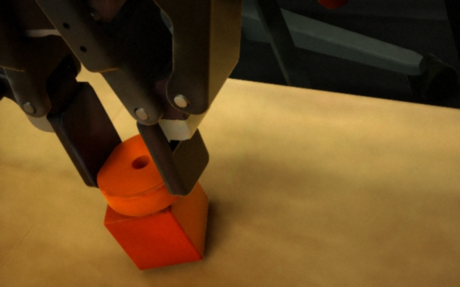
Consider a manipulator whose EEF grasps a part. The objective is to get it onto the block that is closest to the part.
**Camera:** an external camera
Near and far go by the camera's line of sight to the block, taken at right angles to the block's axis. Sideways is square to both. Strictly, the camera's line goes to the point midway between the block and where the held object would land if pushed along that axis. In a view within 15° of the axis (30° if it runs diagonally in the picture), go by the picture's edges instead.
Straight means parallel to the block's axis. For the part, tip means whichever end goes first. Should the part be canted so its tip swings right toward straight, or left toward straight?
Right
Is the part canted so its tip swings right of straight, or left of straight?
Left
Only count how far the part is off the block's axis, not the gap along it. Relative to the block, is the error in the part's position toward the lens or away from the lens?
Toward the lens
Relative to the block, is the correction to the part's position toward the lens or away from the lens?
Away from the lens
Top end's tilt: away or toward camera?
away
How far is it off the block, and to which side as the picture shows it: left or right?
4 mm to the right
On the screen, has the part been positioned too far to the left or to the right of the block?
It has been positioned too far to the right.
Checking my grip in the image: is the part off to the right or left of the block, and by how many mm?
Right, 4 mm
